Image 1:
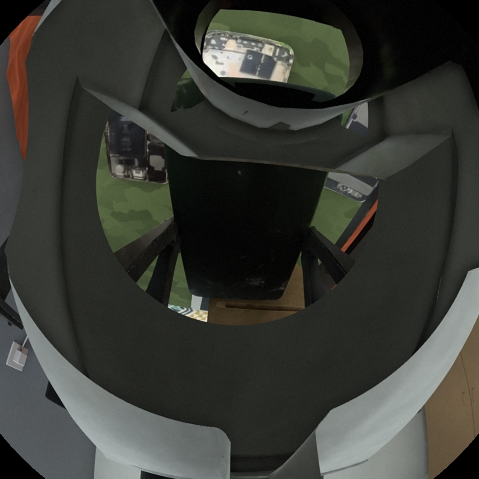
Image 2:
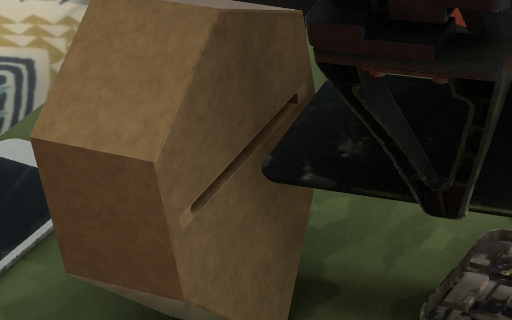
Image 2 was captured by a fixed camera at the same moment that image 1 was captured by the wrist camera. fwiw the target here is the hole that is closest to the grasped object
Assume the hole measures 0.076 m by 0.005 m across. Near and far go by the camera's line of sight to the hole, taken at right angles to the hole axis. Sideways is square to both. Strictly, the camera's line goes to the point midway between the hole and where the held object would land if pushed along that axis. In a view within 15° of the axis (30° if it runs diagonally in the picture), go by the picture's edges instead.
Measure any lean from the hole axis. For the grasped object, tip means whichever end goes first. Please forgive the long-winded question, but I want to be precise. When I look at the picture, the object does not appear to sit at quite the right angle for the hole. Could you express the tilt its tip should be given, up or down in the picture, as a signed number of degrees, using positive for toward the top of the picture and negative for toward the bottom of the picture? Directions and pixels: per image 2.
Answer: +3°

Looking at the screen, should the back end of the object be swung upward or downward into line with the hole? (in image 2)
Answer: downward

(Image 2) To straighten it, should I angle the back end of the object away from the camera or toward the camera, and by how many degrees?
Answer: Toward the camera, 4 degrees

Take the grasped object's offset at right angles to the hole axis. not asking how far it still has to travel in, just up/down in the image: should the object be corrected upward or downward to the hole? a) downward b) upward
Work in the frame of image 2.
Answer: a

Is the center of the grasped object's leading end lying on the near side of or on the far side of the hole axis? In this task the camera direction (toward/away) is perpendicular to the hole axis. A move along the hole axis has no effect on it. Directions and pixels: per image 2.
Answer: far side

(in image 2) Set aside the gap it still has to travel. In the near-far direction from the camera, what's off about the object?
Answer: It's too far from the camera.

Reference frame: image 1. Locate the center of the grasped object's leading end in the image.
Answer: [235, 298]

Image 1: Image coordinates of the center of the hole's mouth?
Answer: [270, 308]

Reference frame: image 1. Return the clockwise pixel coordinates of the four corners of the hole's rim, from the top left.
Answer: [225, 302], [311, 306], [312, 311], [225, 307]

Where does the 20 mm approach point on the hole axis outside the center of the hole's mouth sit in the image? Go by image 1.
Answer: [277, 296]

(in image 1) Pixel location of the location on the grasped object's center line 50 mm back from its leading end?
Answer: [239, 258]

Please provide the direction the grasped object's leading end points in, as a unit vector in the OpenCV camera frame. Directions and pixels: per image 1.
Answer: [-0.06, 0.71, 0.70]

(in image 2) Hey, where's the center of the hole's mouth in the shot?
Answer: [246, 152]

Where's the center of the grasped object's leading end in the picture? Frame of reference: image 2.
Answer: [296, 121]

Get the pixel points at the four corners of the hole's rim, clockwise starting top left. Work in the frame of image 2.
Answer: [296, 91], [298, 103], [192, 218], [189, 206]

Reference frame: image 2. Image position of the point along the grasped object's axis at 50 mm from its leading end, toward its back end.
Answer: [422, 138]

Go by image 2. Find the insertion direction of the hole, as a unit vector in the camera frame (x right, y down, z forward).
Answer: [-0.85, -0.17, 0.49]

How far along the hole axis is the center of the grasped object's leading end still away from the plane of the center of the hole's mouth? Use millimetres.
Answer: 2.8 mm

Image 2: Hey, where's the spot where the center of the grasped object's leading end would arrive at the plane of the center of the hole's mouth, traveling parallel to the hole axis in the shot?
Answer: [289, 120]

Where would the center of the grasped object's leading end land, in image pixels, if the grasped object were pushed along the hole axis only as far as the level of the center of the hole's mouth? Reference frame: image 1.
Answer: [234, 299]
